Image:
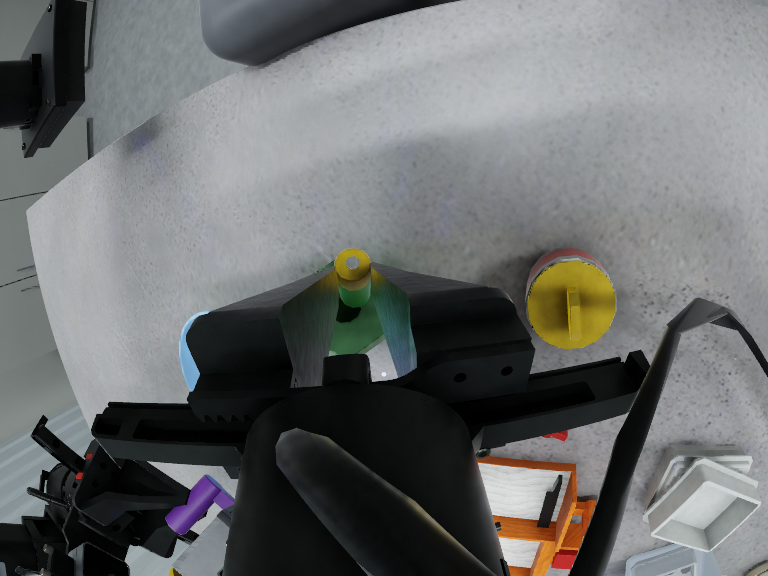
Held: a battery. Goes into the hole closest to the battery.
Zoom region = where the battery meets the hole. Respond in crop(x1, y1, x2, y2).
crop(280, 250, 400, 370)
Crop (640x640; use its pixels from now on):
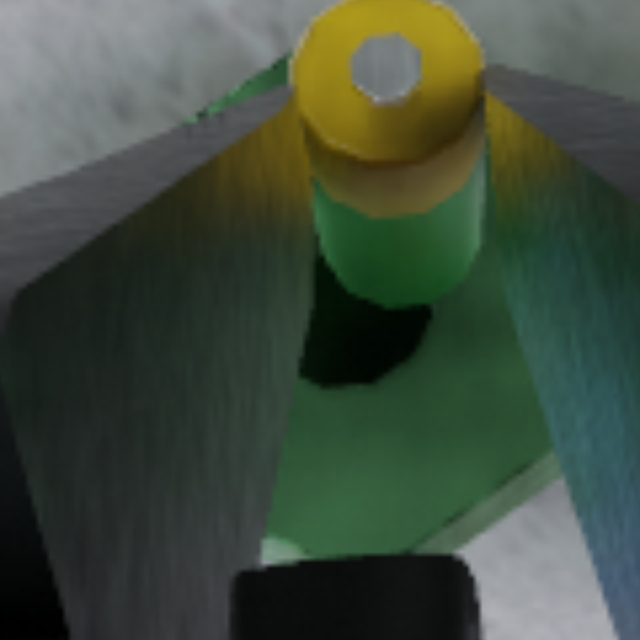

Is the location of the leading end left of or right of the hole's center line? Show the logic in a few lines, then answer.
Leading end at (401, 234), hole at (340, 296)
Gap along the axis ≈ 2.1 mm
Pushed straight in, it lands at (401, 239)
Its miss has a component of 67.8 px right
Scale that way ≈ 9.5 px/mm
Offset = 67.8 / 9.5 = 7.1 mm
So: Right

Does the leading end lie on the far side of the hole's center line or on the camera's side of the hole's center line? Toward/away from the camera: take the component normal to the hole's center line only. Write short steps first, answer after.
Leading end at (401, 234), hole at (340, 296)
Gap along the axis ≈ 2.1 mm
Pushed straight in, it lands at (401, 239)
Its miss has a component of 47.9 px away from the camera
Scale that way ≈ 9.14 px/mm
Offset = 47.9 / 9.14 = 5.2 mm
So: Far side
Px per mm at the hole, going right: 9.5
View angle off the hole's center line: 15 deg
